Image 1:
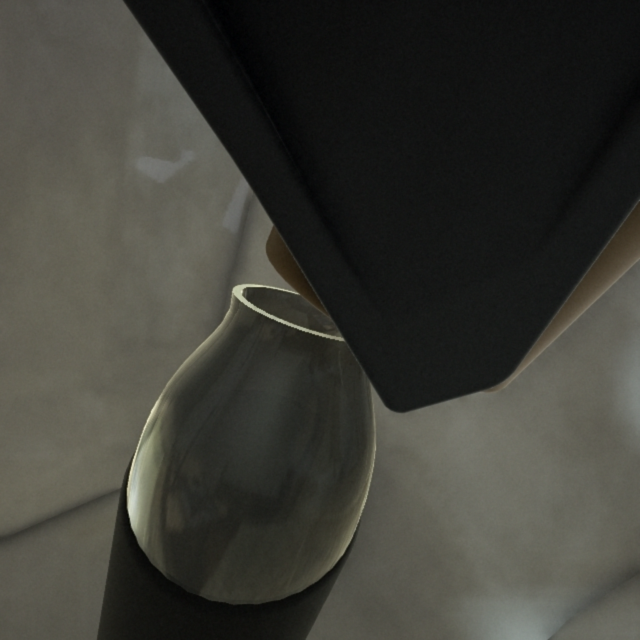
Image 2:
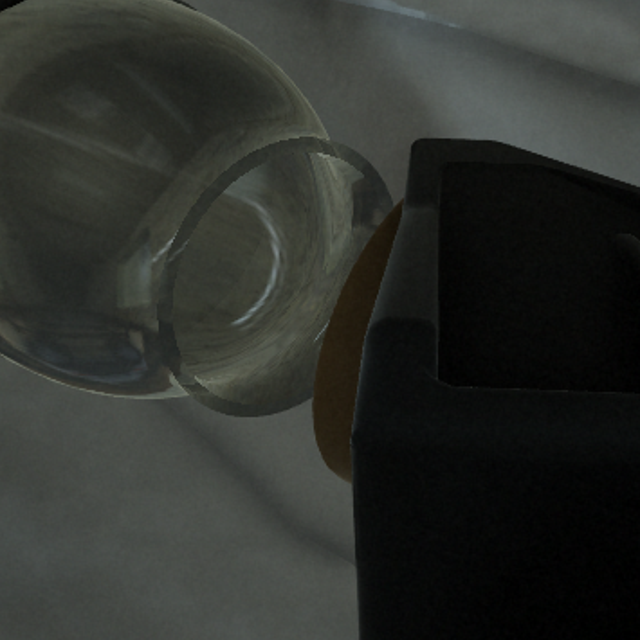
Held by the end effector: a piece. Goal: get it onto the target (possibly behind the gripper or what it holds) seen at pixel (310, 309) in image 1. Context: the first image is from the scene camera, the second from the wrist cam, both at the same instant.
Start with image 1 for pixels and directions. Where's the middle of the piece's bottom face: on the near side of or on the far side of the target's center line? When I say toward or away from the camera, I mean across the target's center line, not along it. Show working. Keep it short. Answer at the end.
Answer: Image 1: leading end at (377, 303), target at (310, 309)
Image 2: leading end at (419, 324), target at (292, 283)
Let g be the gap along the axis, d the offset away from image 1's camera, and s the offset to the right in image 1
s ≈ 14.7 mm
In image 1 it looks 5.7 mm out along the axis: 0.98 g + 0.21 d - 0.02 s = 5.7
In image 2 it looks 19.5 mm out along the axis: 0.69 g - 0.56 d + 0.47 s = 19.5
Solving: g = 8.7 mm, d = -11.8 mm
Answer: near side
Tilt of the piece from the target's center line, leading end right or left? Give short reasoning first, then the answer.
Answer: Leading end at (377, 303)
10 mm back along its center line: (404, 261)
If it were straight, that would be at (395, 257)
The difference has a component of 8.6 px right
At about 5.03 px/mm, that's 8.6 / 5.03 = 1.7 mm
Its back end leans asin(1.7 / 10) = 10° that way, so its leading end points left
Answer: left
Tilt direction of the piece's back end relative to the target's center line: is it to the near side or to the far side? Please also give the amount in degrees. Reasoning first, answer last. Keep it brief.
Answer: If it were straight, the piece would be seen about 85° from end-on
It's seen about 79° from end-on
Its back end leans 85 - 79 = 6° to the near side, so its leading end points to the far side
Answer: near side, 6°
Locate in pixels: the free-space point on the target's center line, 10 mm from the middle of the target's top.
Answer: (321, 274)
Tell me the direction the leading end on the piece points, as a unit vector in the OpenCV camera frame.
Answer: [-0.46, 0.81, 0.36]
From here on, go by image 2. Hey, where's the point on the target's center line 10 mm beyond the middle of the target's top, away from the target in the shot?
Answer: (339, 308)
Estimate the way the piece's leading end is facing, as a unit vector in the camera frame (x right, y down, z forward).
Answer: [-0.82, -0.36, 0.44]
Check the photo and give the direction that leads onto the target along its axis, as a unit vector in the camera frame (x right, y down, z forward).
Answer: [-0.71, -0.34, 0.62]
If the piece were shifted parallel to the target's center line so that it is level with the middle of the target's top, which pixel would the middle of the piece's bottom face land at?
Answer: (380, 304)
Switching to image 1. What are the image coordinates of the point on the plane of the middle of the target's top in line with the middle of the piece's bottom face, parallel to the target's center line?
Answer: (362, 340)
